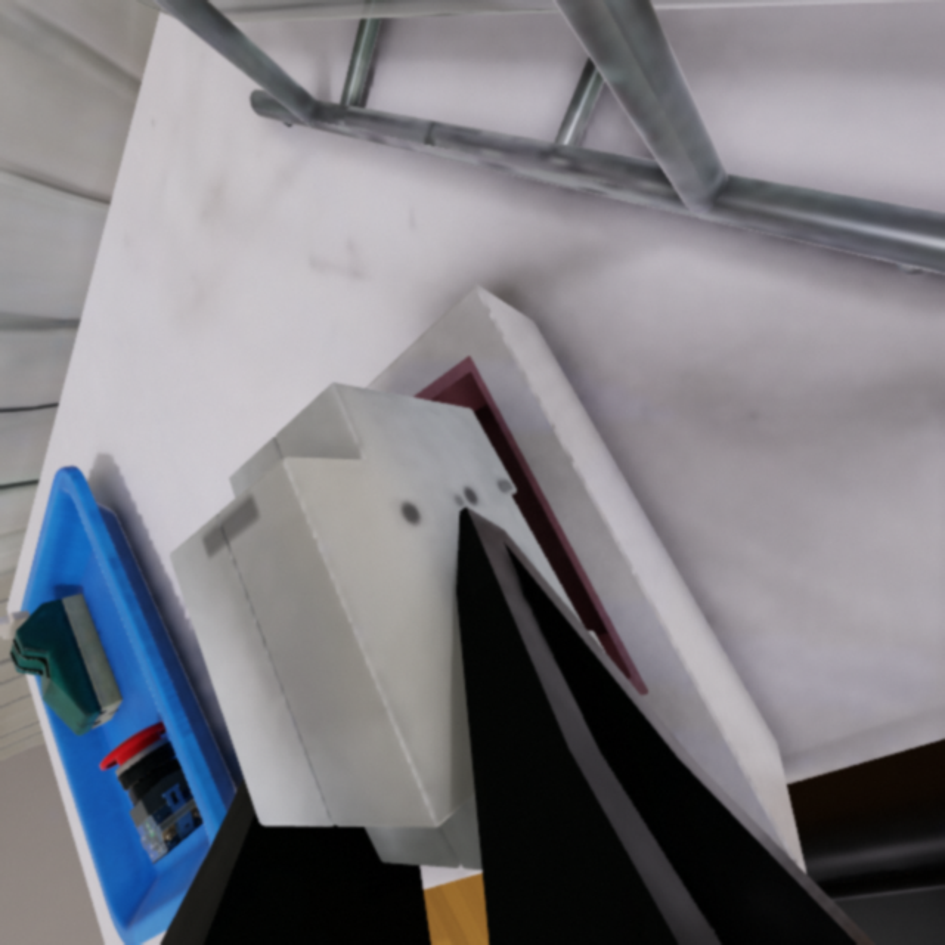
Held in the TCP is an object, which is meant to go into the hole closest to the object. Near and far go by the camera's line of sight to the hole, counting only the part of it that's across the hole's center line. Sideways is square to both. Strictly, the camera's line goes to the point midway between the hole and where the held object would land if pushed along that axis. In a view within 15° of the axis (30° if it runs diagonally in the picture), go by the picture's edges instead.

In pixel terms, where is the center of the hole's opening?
(480, 540)
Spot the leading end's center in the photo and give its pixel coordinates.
(486, 567)
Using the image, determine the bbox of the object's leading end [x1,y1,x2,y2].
[377, 399, 633, 728]
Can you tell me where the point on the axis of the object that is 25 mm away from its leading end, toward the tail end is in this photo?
(418, 611)
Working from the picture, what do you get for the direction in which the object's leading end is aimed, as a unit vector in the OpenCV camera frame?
[0.50, -0.10, 0.86]
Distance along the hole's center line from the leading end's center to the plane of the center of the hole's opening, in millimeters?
7 mm
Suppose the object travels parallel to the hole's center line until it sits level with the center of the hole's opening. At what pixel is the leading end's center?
(499, 559)
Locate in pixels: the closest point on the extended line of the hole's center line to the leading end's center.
(466, 547)
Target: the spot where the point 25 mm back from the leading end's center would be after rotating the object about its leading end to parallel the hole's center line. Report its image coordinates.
(416, 608)
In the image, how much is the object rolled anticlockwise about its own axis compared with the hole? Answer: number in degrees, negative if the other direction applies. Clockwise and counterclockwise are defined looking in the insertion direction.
1
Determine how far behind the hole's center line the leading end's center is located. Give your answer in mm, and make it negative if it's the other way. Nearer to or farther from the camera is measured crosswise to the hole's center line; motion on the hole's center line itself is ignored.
-2
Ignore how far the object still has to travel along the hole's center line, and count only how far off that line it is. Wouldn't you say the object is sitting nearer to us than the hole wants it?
Yes
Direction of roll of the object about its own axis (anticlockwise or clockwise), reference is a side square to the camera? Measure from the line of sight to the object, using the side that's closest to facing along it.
clockwise
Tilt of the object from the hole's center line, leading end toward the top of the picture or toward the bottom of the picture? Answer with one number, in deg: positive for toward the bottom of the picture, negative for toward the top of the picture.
-1
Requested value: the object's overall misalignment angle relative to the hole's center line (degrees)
1
